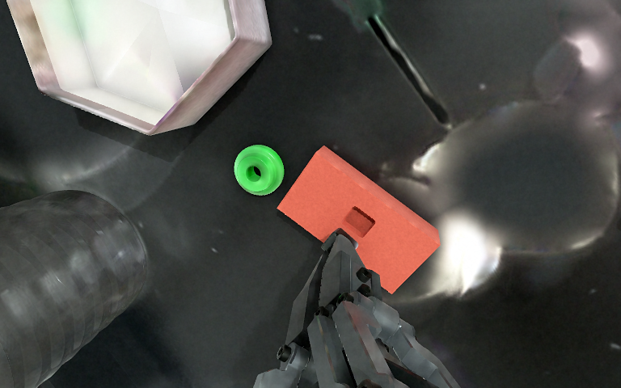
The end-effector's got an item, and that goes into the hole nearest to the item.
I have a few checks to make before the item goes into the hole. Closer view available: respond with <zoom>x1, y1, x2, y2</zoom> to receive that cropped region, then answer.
<zoom>290, 160, 390, 260</zoom>
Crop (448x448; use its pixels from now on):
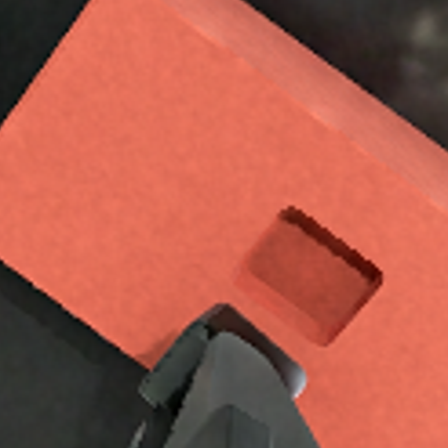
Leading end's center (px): [240, 369]
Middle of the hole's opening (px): [306, 277]
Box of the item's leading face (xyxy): [166, 293, 316, 444]
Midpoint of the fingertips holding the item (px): [200, 366]
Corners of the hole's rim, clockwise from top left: [288, 201], [390, 276], [324, 352], [225, 278]
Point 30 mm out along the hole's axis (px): [271, 376]
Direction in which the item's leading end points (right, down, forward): [0.40, -0.17, 0.90]
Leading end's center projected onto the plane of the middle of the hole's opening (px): [273, 286]
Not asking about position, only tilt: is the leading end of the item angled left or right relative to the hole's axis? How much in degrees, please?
Right, 11°
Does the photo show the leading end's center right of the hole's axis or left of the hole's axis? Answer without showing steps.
Left
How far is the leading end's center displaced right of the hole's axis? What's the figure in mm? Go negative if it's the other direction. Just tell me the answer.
-3.6
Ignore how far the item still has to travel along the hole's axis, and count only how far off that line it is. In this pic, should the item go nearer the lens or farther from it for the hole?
Nearer
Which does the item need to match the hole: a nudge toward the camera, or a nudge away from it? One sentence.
It needs a nudge toward the camera.
